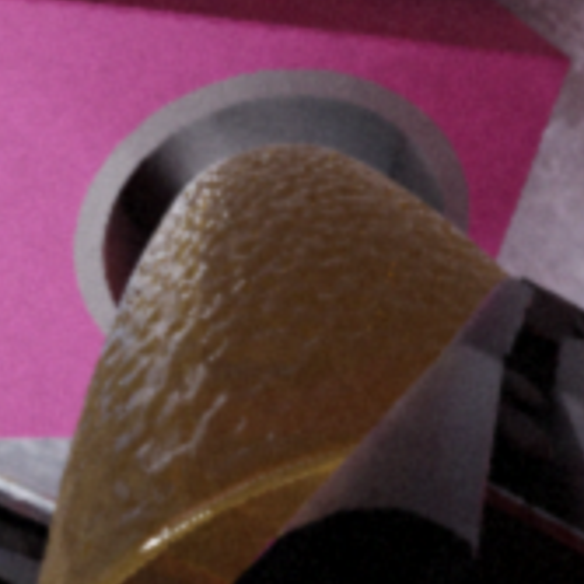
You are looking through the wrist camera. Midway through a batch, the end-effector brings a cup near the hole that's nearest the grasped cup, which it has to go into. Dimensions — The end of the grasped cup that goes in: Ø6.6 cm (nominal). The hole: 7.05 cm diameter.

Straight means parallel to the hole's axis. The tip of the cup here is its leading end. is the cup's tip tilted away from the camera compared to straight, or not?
yes
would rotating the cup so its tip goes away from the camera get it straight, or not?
no
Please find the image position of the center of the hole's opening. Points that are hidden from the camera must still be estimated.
[279, 249]
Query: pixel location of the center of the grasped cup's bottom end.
[281, 253]
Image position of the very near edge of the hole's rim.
[241, 101]
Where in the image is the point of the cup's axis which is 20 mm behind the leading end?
[298, 318]
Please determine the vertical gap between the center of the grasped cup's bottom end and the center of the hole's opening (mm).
3.0
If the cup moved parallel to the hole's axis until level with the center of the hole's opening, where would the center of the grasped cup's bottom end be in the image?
[279, 244]
